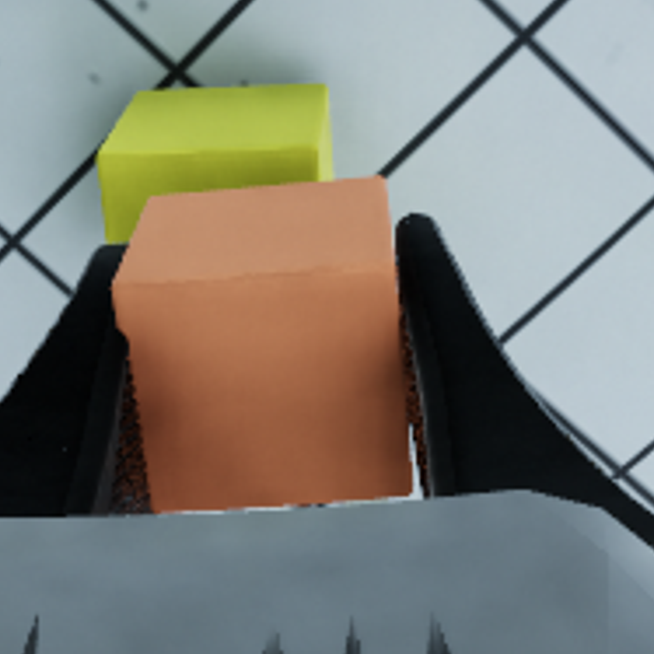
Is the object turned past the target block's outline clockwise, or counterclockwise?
counterclockwise
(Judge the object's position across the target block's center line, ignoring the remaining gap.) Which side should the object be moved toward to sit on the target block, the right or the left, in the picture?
left
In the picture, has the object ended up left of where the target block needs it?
No
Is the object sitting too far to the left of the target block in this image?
No
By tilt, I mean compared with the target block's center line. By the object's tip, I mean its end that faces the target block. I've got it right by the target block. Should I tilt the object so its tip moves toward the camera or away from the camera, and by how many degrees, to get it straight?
Tip toward the camera, 2°
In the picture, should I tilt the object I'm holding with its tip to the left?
No
